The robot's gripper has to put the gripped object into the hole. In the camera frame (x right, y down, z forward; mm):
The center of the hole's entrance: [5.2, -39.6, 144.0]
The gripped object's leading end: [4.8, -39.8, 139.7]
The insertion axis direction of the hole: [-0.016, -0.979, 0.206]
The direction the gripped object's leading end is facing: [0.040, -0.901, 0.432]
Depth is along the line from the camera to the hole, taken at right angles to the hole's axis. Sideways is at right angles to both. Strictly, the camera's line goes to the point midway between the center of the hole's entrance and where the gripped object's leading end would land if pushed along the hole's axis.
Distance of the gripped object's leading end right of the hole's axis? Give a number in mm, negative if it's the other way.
0
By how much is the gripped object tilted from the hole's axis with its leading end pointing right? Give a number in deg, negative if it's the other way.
3
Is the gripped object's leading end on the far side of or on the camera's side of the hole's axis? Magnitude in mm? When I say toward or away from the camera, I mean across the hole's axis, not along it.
Camera's side, 4 mm
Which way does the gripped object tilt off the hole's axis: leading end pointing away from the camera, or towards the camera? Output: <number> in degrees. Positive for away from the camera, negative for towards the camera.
14
